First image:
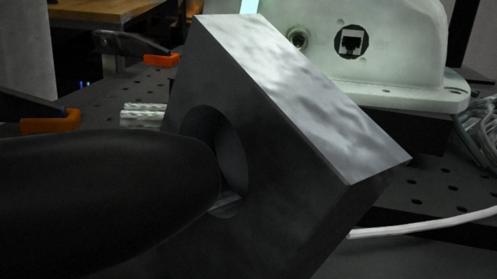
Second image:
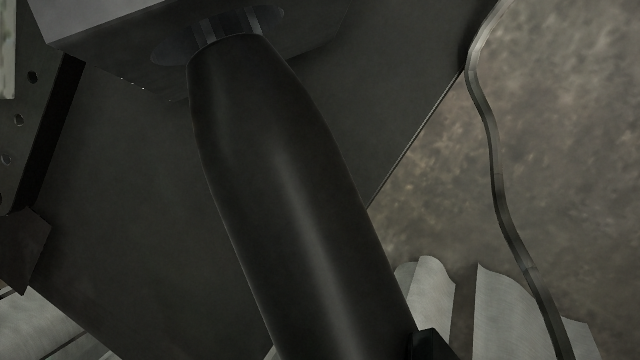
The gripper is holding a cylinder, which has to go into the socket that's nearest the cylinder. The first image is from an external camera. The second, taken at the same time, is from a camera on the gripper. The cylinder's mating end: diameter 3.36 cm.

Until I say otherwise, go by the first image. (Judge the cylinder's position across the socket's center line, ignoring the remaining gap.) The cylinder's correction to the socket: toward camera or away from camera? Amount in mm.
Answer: Toward camera, 4.0 mm.
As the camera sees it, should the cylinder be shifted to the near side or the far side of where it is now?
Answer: the near side
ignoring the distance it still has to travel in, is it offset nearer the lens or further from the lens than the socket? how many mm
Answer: further from the lens, 4.0 mm
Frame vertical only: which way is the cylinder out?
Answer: Toward the bottom
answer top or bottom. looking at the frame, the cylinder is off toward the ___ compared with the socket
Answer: bottom
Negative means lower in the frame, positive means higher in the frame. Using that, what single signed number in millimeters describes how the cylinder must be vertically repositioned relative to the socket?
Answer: +2.8 mm
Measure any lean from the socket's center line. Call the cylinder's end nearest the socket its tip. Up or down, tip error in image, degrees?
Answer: Down 3.3°
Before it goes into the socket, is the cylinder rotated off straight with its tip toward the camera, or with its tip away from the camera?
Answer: It's rotated with its tip away from the camera.
